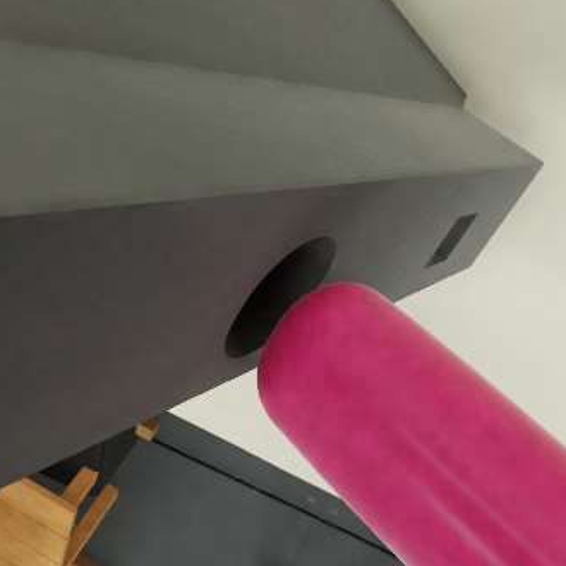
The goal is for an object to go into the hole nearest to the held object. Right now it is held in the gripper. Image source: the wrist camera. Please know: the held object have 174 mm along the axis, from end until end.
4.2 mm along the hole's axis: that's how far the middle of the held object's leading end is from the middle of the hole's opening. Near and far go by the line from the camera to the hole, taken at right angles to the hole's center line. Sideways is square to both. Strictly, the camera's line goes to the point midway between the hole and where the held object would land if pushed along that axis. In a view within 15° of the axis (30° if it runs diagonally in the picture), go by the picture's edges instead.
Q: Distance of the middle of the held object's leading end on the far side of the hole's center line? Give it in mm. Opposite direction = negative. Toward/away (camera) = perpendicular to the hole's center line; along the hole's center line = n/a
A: -5.3
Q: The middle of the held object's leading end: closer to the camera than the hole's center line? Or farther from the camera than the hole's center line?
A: Closer
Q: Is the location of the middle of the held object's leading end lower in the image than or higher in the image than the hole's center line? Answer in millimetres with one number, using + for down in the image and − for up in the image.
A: 1.7
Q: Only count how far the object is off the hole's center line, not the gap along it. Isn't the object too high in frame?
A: No
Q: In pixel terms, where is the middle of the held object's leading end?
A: (286, 318)
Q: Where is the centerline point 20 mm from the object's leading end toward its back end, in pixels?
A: (402, 426)
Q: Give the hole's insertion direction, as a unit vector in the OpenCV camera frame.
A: [-0.70, -0.57, 0.43]
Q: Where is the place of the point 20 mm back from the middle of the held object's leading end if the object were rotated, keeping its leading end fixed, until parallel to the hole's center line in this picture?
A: (400, 428)
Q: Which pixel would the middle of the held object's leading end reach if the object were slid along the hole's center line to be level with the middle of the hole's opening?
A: (265, 298)
